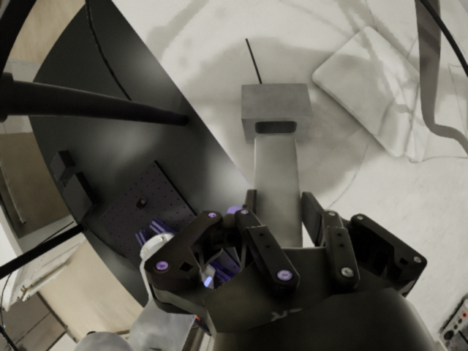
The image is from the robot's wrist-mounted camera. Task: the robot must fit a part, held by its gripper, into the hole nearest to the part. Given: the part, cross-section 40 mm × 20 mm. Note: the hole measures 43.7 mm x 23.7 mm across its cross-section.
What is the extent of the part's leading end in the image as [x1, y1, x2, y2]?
[255, 134, 294, 144]
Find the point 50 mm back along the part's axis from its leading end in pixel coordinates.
(276, 186)
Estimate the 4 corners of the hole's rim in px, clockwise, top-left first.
(254, 121), (297, 120), (295, 133), (255, 133)
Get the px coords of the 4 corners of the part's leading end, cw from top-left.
(255, 134), (294, 134), (292, 143), (256, 144)
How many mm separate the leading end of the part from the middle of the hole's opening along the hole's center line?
16.7 mm
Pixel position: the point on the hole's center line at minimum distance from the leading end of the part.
(276, 141)
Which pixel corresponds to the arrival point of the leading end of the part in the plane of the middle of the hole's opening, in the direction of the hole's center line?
(273, 125)
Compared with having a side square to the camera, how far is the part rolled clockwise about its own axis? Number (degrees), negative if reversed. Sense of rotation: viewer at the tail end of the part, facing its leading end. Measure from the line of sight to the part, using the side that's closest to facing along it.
3
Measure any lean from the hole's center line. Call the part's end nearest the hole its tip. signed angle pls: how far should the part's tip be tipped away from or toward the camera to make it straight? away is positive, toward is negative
-6°
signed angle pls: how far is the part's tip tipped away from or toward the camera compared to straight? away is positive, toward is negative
+6°
